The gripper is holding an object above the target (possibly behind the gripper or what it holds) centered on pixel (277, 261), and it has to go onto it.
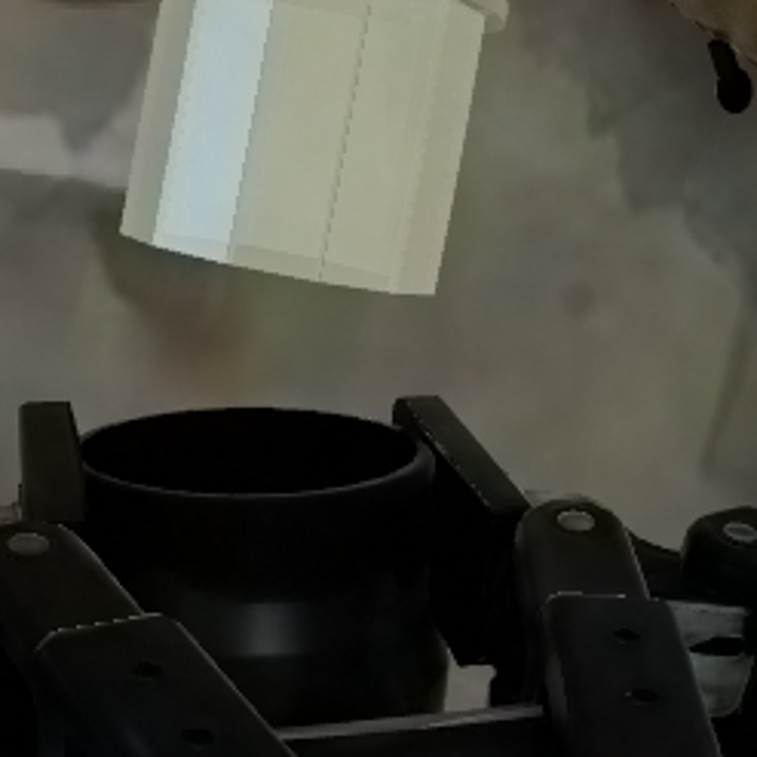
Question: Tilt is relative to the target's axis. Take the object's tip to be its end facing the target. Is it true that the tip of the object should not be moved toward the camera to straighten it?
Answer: Yes
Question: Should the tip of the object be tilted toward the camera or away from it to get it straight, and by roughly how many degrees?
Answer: Away from the camera, 1.9°
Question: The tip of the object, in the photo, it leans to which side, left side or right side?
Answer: left
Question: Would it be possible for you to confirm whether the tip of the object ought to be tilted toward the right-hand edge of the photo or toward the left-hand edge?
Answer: It ought to be tilted toward the right-hand edge.
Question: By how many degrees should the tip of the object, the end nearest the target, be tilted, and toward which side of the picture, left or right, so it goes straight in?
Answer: 11.5° to the right
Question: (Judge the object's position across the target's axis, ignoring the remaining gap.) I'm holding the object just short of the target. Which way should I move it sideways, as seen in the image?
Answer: Left.
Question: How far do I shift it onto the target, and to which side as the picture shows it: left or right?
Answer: 1 mm to the left
